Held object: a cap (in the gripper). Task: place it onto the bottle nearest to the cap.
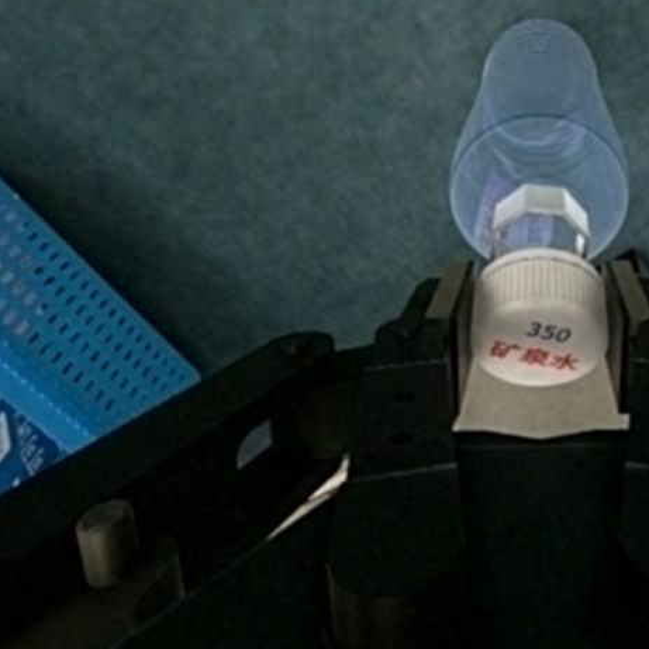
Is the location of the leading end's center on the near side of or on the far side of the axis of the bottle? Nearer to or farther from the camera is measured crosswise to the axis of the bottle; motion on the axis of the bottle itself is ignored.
Far side
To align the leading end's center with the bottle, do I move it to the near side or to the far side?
Near side
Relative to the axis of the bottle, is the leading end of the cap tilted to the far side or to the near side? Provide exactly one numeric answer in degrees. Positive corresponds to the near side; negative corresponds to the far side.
12
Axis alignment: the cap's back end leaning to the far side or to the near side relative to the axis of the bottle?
Far side
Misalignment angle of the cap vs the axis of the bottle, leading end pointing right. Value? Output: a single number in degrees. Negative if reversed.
0
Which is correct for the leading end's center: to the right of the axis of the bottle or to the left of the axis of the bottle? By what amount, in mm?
0.1 mm right
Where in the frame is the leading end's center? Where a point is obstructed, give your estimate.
(539, 293)
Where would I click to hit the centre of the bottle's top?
(539, 250)
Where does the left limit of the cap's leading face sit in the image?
(474, 294)
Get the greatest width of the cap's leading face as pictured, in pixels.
129
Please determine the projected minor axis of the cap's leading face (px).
86
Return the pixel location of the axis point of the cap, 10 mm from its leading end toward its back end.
(539, 325)
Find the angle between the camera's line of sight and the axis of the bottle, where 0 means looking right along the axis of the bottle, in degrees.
33
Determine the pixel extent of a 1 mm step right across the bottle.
3.8
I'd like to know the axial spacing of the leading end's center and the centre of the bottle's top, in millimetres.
10.0
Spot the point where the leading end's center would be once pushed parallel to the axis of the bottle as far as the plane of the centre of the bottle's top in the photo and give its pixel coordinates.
(539, 271)
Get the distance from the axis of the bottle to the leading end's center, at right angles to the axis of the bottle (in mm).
6.6
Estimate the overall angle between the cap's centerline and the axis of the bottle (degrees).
12
